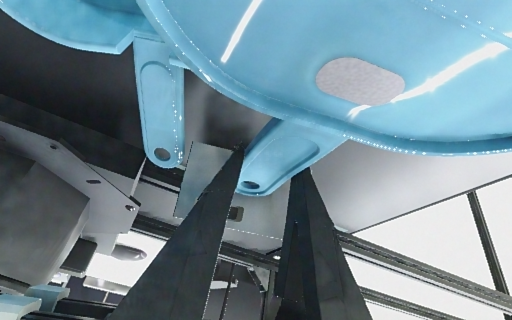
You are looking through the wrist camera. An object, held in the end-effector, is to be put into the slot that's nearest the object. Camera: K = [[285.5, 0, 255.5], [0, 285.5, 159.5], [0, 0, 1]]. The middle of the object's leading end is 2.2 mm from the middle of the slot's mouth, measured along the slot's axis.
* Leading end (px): [242, 189]
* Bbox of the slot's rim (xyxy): [191, 196, 244, 223]
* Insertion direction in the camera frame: [-0.15, 0.17, 0.97]
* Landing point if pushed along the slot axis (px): [242, 189]
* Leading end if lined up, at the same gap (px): [218, 210]
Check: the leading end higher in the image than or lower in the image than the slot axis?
Higher
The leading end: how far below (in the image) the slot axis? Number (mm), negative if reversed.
-12
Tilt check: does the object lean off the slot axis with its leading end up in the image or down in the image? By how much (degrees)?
12.4 degrees down
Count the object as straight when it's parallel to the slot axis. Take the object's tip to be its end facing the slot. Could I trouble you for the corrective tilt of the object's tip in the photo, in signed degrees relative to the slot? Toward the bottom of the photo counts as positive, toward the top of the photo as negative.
-12.4°
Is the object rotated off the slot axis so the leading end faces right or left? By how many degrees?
12.0 degrees left
